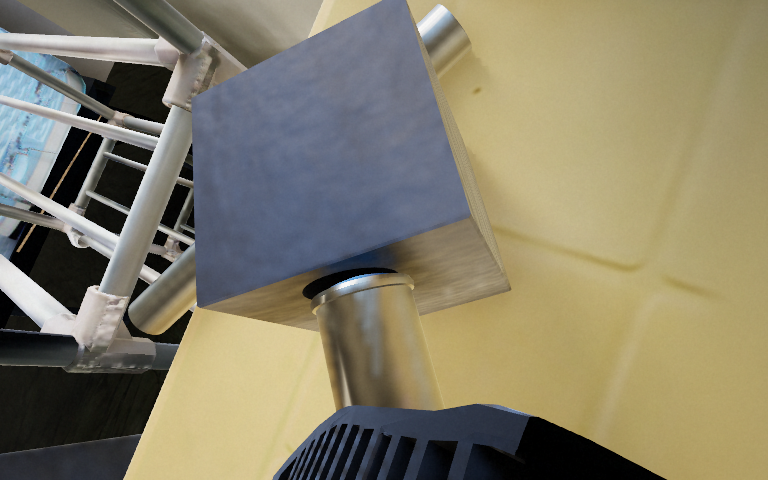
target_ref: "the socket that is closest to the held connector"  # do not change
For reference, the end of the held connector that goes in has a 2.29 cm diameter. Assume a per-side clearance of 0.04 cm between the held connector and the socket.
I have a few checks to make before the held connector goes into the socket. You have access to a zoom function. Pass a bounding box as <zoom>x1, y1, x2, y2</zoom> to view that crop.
<zoom>250, 180, 490, 420</zoom>
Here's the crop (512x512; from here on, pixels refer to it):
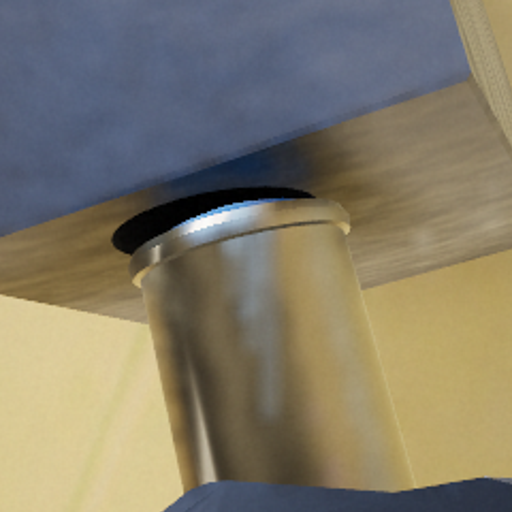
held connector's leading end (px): (232, 211)
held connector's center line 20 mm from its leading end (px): (279, 407)
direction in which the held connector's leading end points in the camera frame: [-0.25, -0.92, 0.31]
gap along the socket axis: 2 mm
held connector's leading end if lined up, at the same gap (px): (219, 239)
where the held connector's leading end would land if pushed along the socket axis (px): (229, 195)

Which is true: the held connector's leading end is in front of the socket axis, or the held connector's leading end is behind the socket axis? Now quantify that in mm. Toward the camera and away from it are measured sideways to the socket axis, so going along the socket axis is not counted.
in front, 9 mm

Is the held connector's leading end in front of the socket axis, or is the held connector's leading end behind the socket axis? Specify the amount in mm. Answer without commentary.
in front, 9 mm

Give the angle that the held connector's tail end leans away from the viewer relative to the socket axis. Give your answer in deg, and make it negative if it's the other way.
4

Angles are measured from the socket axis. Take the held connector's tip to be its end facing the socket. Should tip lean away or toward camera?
away

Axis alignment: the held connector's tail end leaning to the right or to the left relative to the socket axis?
right

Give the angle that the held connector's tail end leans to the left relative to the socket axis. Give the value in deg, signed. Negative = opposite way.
-3

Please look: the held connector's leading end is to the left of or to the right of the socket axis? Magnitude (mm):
right, 2 mm
